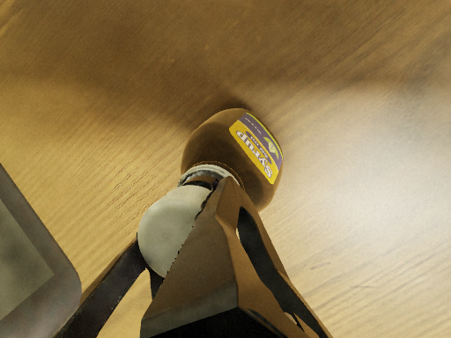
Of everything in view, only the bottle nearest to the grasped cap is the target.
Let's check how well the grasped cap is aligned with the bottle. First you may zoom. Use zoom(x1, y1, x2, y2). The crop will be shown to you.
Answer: zoom(120, 160, 290, 330)
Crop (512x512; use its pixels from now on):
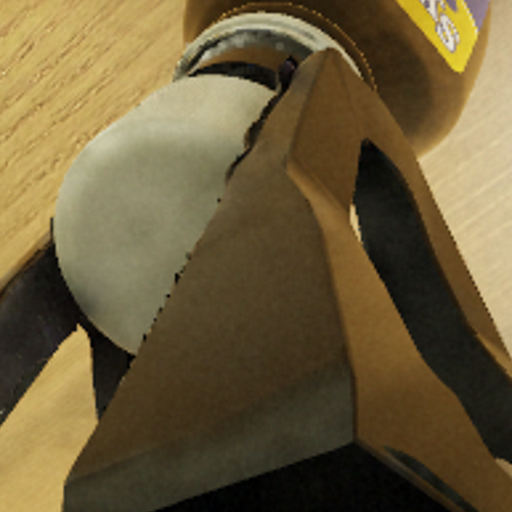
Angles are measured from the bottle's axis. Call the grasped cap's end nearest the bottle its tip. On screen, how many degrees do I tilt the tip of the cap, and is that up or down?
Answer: 4°, up
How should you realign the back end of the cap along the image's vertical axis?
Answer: Tilt it down
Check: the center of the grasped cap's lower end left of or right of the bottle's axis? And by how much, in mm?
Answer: right, 4.1 mm
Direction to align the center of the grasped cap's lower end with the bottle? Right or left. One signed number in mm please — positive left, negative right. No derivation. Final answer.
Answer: 4.1
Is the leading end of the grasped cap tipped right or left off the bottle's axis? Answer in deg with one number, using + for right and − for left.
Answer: 3
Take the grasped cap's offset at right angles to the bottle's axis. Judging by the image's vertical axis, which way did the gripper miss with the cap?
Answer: Up
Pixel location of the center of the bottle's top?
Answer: (241, 150)
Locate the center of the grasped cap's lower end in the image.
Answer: (225, 197)
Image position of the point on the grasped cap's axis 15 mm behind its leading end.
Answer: (175, 247)
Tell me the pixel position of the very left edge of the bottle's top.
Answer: (153, 141)
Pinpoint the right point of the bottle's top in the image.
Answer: (332, 159)
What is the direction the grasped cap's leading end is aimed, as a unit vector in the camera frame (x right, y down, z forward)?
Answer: [0.29, -0.23, 0.93]
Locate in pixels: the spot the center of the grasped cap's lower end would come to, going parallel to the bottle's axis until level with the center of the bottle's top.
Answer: (270, 133)
